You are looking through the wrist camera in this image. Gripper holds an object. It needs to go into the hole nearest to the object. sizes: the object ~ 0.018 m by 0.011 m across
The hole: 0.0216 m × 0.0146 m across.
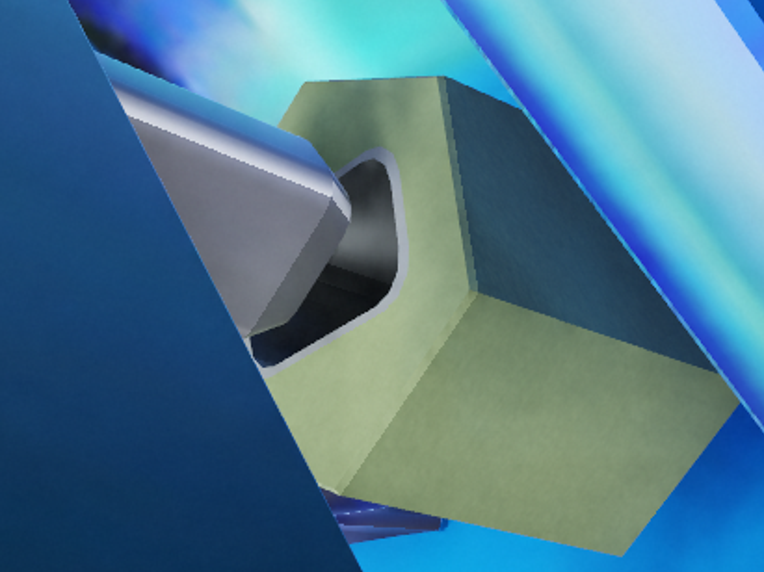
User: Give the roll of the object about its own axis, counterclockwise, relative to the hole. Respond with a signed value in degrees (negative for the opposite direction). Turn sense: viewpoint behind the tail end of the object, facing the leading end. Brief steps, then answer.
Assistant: Across its leading end, its midline runs from (260, 319) to (347, 181)
Matched to the hole, that would run from (253, 285) to (358, 214)
So it's rolled about 32° counterclockwise
So: 32
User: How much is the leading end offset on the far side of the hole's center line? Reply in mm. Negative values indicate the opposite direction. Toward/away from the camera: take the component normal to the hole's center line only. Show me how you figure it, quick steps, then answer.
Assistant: Leading end at (303, 251), hole at (317, 264)
Gap along the axis ≈ 3.1 mm
Pushed straight in, it lands at (329, 260)
Its miss has a component of 10.6 px toward the camera
Scale that way ≈ 6.33 px/mm
Offset = 10.6 / 6.33 = 1.7 mm
So: -1.7
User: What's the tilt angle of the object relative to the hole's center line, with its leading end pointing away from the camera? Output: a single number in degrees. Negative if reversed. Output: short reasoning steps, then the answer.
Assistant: Leading end at (303, 251)
10 mm back along its center line: (212, 217)
If it were straight, that would be at (212, 221)
The difference has a component of 1.9 px away from the camera
At about 5.8 px/mm, that's 1.9 / 5.8 = 0.3 mm
Its tail end leans asin(0.3 / 10) = 2° that way, so its leading end points toward the camera
So: -2
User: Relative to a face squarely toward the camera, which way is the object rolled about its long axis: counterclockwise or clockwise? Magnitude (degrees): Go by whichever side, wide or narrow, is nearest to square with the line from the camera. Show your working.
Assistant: Across its leading end, its midline runs from (260, 319) to (347, 181)
Square to the camera, that would run from (274, 333) to (332, 171)
So it's rolled about 22° clockwise
So: 22° clockwise
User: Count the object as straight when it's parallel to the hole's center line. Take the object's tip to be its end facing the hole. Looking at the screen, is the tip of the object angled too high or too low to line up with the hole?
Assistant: Too low
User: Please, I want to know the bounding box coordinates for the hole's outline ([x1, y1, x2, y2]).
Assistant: [245, 144, 403, 379]
